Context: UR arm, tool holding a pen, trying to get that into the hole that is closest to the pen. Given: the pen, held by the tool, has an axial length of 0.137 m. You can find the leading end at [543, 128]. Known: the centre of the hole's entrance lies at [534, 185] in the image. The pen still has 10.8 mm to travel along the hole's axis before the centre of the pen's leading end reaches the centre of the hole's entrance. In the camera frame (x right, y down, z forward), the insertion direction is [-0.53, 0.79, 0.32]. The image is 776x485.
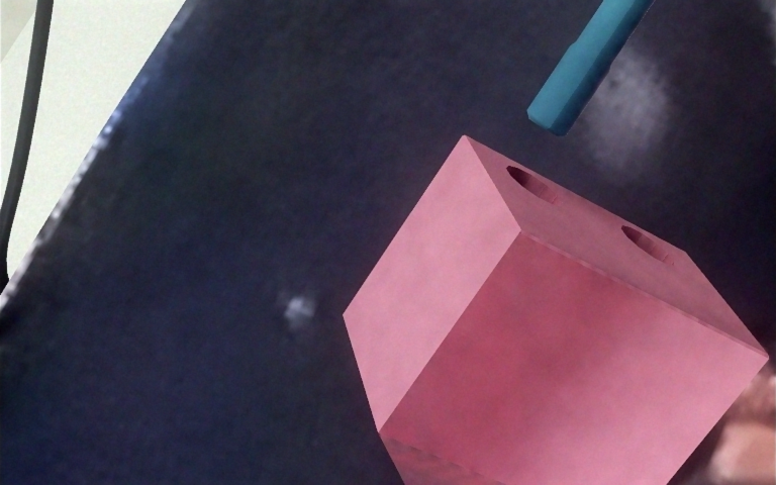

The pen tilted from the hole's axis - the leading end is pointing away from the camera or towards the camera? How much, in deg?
towards, 9°
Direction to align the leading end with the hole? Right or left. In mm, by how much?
right, 6.0 mm
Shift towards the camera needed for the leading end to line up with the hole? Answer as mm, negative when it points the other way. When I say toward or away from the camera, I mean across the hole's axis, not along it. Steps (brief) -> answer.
Leading end at [543, 128], hole at [534, 185]
Gap along the axis ≈ 10.8 mm
Pushed straight in, it lands at [517, 165]
Its miss has a component of 7.1 px away from the camera
Scale that way ≈ 0.94 px/mm
Offset = 7.1 / 0.94 = 7.6 mm
So: +7.6
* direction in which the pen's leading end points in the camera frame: [-0.55, 0.82, 0.16]
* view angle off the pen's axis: 89°
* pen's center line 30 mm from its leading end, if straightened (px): [617, 20]
